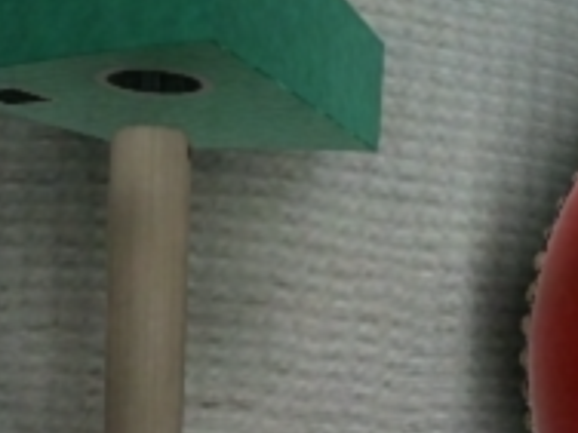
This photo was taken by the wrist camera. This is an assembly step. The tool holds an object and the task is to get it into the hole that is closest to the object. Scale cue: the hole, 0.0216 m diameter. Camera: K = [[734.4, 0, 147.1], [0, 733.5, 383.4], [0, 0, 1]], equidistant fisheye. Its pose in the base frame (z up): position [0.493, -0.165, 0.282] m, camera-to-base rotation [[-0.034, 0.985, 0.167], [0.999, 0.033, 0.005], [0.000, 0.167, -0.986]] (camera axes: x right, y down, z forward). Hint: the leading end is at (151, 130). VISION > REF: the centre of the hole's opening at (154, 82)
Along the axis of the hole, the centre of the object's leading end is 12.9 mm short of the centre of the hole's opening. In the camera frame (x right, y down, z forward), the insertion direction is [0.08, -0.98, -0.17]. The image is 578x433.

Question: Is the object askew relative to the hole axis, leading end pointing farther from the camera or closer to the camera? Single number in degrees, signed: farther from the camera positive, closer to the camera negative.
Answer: 0
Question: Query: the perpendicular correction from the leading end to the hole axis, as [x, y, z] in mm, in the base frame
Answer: [0.0, -0.4, -9.7]
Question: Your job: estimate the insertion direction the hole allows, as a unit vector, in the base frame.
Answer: [-1.00, 0.05, 0.00]
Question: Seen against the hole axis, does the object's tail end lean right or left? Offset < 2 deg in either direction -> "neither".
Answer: right
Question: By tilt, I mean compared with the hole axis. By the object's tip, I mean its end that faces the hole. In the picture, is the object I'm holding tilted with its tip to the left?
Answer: Yes
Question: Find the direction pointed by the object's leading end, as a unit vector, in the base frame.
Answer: [-1.00, -0.01, 0.00]
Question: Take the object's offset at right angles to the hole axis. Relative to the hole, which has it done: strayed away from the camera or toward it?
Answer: toward
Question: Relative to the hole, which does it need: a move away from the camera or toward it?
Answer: away
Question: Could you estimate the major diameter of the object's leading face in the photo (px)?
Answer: 79 px
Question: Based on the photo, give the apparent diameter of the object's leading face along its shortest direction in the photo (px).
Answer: 13 px
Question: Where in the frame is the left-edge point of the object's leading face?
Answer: (111, 129)
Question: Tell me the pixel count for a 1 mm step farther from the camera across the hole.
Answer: 1.0
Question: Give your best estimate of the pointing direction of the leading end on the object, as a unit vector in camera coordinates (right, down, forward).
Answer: [0.03, -0.98, -0.17]
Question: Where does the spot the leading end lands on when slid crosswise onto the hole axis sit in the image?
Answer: (149, 137)
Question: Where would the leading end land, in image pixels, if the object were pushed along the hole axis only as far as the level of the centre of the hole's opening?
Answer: (156, 71)
